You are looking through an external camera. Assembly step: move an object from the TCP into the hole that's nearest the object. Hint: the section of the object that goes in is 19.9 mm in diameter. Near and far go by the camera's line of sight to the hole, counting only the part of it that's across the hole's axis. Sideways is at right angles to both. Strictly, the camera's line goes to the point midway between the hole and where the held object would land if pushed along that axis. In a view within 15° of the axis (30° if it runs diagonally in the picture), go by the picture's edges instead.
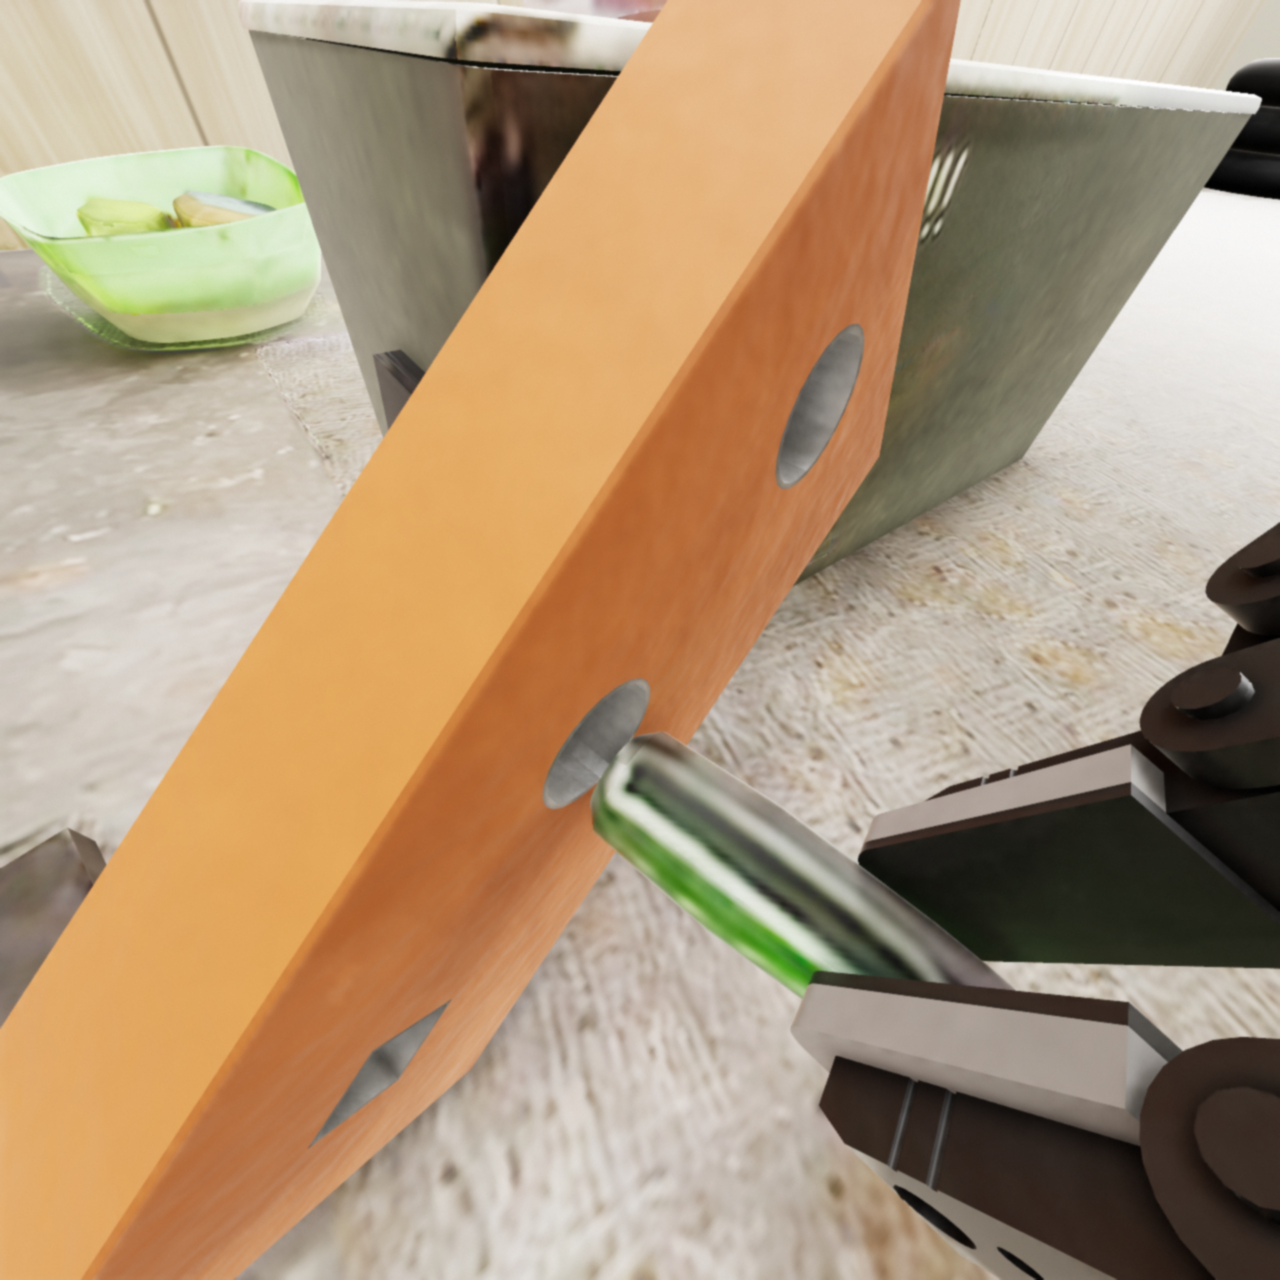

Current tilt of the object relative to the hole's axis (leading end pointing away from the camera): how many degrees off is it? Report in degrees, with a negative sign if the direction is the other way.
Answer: -4

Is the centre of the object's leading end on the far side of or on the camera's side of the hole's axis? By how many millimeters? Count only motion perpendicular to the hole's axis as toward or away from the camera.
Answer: 4 mm to the far side

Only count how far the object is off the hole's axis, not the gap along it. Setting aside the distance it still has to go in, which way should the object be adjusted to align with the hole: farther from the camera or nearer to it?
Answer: Nearer

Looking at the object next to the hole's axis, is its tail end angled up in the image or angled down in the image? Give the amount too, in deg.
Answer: 3 degrees up

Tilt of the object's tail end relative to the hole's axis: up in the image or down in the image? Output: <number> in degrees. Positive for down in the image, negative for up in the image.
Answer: -3

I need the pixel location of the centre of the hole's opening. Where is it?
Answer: x=600, y=744

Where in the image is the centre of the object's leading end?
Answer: x=616, y=771

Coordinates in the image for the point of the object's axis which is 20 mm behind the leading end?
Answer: x=719, y=846

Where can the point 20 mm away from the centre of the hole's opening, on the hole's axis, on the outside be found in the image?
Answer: x=699, y=823

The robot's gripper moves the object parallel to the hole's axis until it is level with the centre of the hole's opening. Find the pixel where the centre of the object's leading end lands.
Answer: x=599, y=757

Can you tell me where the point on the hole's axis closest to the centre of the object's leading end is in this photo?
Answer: x=618, y=758

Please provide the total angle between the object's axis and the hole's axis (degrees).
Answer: 5
